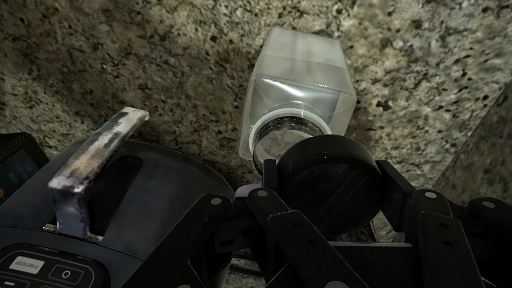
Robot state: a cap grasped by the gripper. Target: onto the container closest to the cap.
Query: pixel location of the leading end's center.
(323, 176)
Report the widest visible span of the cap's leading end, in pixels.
101
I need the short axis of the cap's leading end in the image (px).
77
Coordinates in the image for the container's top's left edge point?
(250, 160)
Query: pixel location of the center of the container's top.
(289, 160)
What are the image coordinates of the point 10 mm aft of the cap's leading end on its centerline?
(326, 188)
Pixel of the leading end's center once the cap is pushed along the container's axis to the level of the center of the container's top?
(322, 156)
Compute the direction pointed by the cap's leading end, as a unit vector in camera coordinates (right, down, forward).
[0.04, -0.54, 0.84]
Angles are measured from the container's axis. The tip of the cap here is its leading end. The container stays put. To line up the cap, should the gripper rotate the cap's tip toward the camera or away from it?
Rotate the tip 2° toward the camera.
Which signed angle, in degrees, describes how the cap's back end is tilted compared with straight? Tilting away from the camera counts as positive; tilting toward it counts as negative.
-2°
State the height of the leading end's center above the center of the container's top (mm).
18
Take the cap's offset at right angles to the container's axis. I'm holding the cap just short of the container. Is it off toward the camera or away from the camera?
It's off toward the camera.
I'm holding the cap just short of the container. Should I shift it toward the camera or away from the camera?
I should shift it away from the camera.
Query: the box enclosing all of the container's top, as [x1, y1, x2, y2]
[250, 127, 329, 189]
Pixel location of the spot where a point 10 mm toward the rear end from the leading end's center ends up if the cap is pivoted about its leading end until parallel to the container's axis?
(324, 188)
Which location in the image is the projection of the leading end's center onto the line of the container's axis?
(287, 180)
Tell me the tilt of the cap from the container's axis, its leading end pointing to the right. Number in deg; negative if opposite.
-6
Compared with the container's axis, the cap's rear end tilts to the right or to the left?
right
